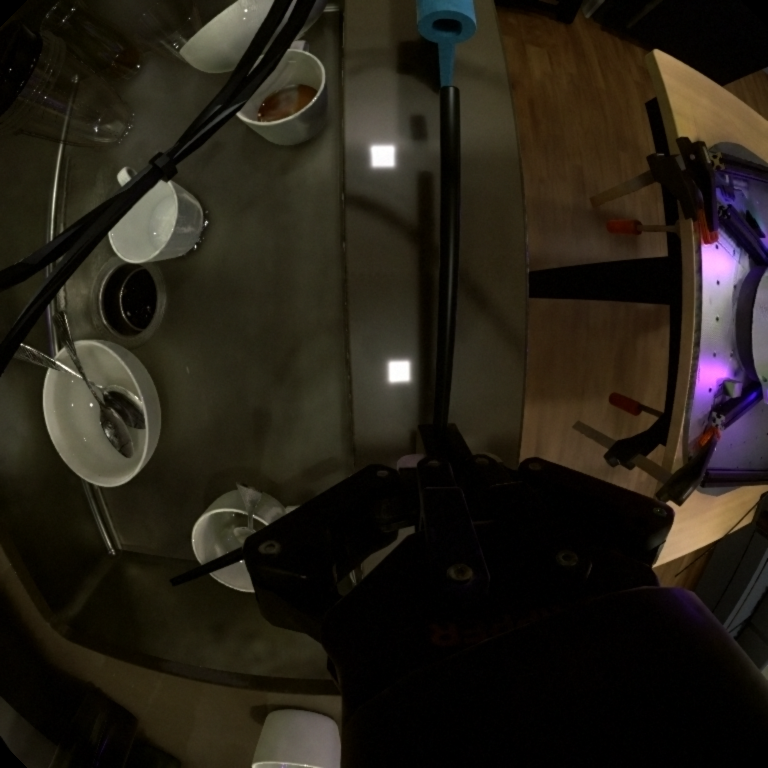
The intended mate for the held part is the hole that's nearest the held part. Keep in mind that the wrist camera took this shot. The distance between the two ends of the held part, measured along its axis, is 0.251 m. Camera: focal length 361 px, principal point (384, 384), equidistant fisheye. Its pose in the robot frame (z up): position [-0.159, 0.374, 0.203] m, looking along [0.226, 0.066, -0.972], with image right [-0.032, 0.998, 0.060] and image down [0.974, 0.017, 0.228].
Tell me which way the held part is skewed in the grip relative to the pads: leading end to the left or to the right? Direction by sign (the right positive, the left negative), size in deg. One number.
0
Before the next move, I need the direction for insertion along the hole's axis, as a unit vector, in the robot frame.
[-1.00, -0.02, 0.00]
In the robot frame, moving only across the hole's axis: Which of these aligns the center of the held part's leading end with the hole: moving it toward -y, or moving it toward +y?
-y
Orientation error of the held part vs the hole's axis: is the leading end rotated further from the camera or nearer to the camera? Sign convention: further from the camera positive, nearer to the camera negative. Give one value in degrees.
-8
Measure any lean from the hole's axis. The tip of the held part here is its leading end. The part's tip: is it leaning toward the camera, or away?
toward
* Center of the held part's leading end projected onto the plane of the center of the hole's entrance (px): (446, 42)
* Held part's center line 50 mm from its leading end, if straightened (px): (452, 201)
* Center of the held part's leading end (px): (449, 88)
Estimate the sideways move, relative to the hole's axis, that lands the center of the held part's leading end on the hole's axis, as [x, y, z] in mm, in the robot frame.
[0.0, -1.7, 9.6]
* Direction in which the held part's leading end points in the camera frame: [0.00, -0.93, -0.36]
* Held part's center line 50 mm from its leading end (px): (450, 205)
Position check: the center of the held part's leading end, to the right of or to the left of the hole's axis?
Left
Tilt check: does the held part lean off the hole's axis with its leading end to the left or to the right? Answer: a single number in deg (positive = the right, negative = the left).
1
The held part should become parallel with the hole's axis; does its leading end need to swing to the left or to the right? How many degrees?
Left, 1 degree
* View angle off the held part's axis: 64 degrees
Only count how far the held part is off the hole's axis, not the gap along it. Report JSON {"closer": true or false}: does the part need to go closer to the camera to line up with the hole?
{"closer": true}
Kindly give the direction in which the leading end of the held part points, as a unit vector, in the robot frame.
[-0.99, -0.04, 0.14]
